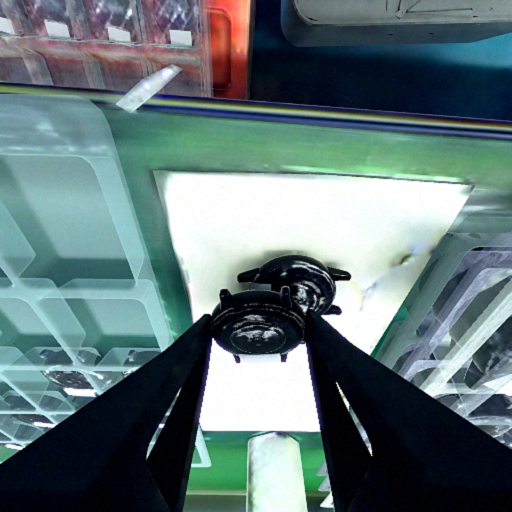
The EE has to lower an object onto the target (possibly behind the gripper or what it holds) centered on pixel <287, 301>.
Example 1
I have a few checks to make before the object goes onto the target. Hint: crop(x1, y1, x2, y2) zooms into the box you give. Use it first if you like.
crop(180, 230, 400, 450)
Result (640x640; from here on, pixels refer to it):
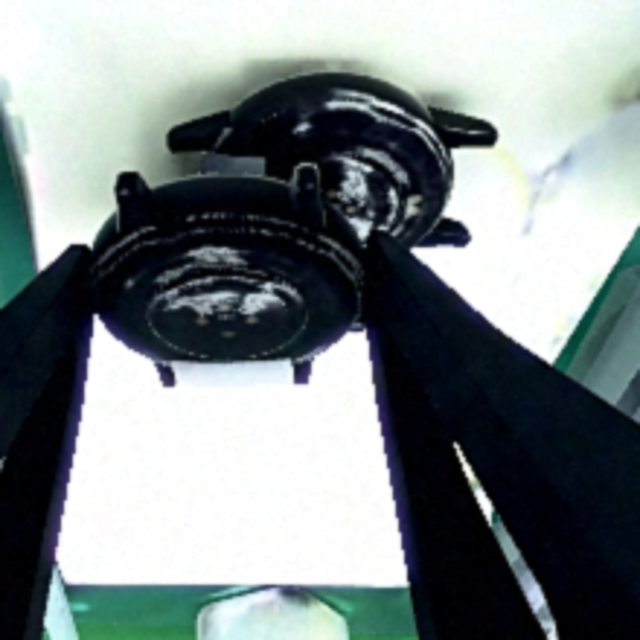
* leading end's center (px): [227, 255]
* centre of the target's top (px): [313, 207]
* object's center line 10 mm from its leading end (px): [227, 309]
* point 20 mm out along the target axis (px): [329, 306]
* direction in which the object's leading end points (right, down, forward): [0.01, -0.63, 0.77]
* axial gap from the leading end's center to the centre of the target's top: 6 mm
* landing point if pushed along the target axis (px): [227, 227]
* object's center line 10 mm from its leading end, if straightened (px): [227, 305]
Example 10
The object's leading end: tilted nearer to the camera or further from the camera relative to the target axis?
nearer
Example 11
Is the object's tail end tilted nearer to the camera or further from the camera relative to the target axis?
further
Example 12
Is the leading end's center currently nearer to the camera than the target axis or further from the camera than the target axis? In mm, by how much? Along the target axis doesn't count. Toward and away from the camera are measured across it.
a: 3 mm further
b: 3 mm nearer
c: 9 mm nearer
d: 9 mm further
a
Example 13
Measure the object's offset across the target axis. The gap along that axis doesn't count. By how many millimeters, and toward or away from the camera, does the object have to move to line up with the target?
3 mm toward the camera.
